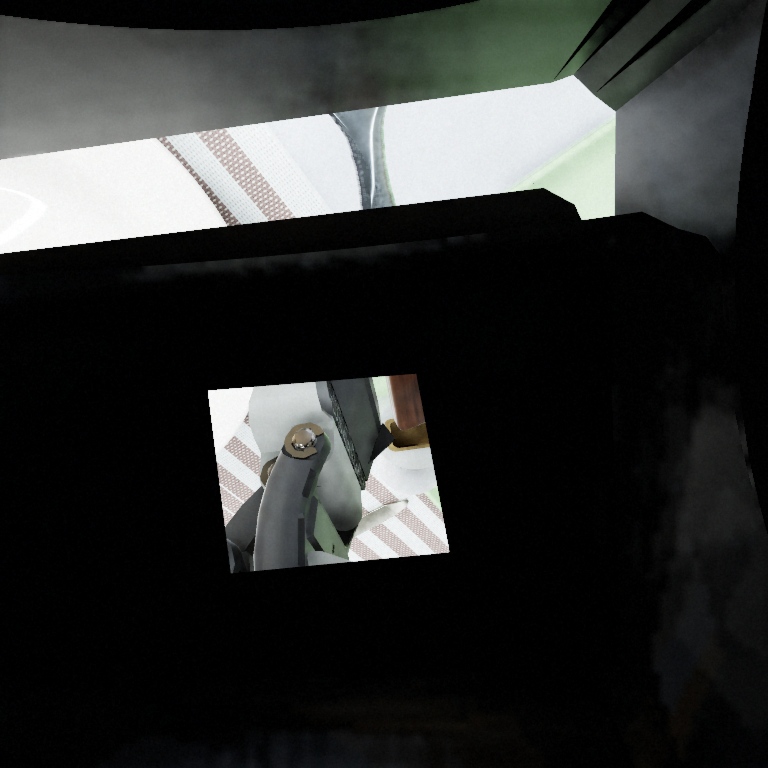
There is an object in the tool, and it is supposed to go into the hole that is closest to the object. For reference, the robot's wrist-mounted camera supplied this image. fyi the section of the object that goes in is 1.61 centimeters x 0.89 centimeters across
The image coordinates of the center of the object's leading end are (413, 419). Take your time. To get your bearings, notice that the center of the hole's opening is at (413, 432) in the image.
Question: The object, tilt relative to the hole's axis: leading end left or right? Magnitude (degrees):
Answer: 6 degrees right

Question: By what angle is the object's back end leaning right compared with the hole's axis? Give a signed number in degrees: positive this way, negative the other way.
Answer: -6

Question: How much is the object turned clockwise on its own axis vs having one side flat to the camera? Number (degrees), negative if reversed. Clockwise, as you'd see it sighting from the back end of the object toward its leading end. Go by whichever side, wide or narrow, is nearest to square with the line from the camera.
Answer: -15

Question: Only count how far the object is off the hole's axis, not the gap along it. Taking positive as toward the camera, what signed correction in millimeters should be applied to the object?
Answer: +2.8 mm

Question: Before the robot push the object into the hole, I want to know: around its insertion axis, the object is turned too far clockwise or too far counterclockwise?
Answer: Too far counterclockwise

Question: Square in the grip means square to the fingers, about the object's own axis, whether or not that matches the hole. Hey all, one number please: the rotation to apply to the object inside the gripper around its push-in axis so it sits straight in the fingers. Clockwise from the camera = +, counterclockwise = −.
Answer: 19°

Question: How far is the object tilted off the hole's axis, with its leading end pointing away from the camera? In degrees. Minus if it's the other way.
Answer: 1
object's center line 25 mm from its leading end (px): (408, 391)
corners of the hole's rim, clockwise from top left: (389, 422), (433, 416), (438, 442), (393, 448)
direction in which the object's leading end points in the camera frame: [0.13, 0.50, 0.86]
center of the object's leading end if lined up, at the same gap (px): (414, 424)
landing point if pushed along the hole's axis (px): (412, 426)
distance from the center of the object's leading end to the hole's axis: 2.9 mm
